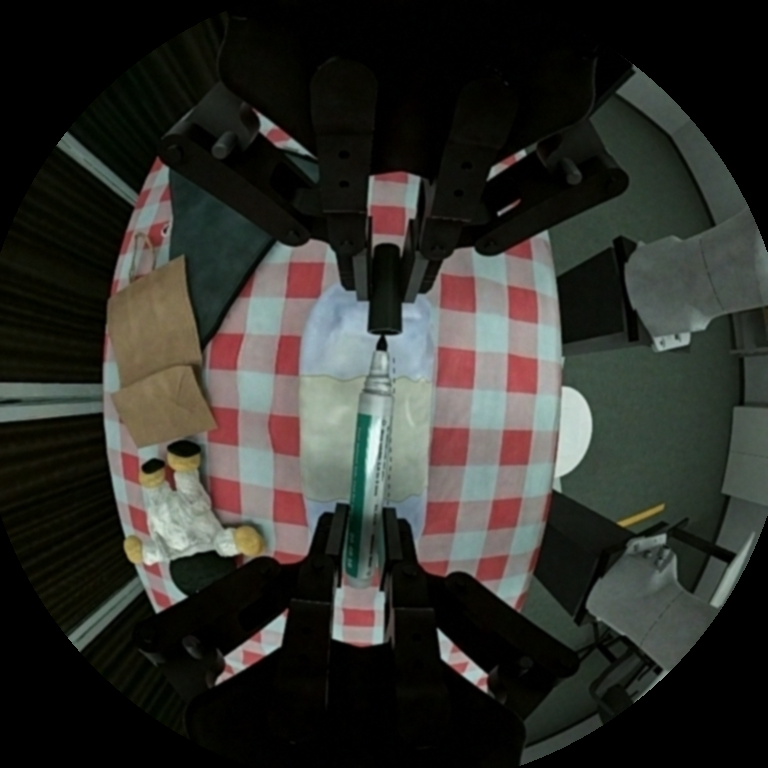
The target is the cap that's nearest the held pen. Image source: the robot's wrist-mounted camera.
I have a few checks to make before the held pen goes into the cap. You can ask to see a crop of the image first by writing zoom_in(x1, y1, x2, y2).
zoom_in(330, 290, 430, 390)
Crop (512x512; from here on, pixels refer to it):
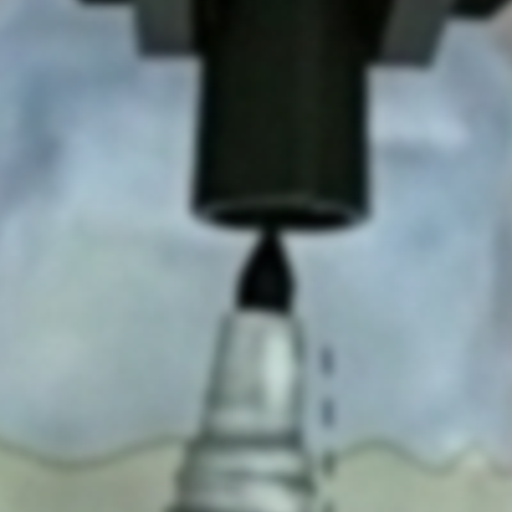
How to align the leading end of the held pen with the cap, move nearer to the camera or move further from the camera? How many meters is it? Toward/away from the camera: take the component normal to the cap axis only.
Hard to tell from this view: somewhere between 0.0030 m nearer and 0.0080 m further. I'd look again from closer, or from another side.
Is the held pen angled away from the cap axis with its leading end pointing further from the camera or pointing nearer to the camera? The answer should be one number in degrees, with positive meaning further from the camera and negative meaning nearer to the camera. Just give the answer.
1
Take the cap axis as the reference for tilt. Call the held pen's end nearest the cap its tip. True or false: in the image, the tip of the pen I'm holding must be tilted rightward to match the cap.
False
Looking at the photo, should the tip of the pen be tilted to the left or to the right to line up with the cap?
To the left.
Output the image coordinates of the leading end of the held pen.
[271, 233]
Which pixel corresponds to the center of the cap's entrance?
[280, 218]
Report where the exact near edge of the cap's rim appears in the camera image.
[281, 205]
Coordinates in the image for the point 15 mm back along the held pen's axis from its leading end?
[254, 401]
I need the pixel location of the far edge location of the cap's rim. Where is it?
[279, 231]
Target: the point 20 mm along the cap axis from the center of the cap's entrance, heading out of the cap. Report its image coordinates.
[274, 441]
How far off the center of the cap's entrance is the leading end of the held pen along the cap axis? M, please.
0.0017 m
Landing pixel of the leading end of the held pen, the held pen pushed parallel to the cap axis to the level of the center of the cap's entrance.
[272, 214]
